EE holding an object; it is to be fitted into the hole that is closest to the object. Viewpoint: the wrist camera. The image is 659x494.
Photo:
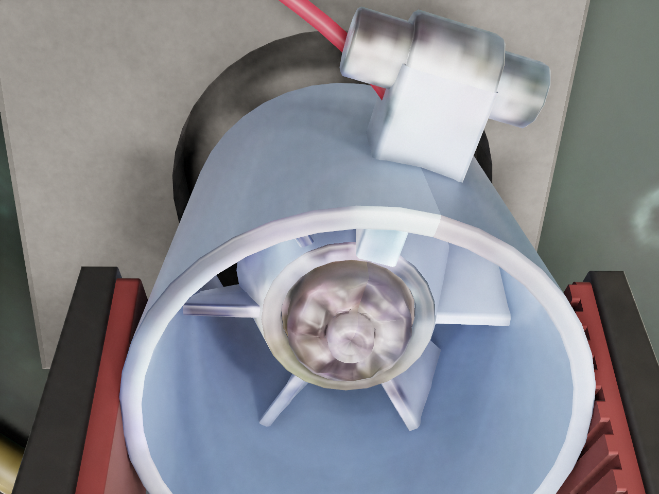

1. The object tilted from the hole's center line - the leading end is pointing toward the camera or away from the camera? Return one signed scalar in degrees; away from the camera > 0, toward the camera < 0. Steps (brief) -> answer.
If it were straight, the object would be seen about 27° from end-on
It's seen about 25° from end-on
Its rear end leans 27 - 25 = 2° toward the camera, so its leading end points away from the camera
=> 2
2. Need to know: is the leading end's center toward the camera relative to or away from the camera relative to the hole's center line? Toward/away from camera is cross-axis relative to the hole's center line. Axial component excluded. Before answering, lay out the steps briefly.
Leading end at [340, 229], hole at [333, 193]
Gap along the axis ≈ 4.0 mm
Pushed straight in, it lands at [339, 220]
Its miss has a component of 27.9 px away from the camera
Scale that way ≈ 4.75 px/mm
Offset = 27.9 / 4.75 = 5.9 mm
=> Away
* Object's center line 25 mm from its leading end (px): [346, 297]
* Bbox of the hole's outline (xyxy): [173, 29, 492, 325]
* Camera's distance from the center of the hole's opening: 13.7 cm
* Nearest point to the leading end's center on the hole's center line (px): [334, 201]
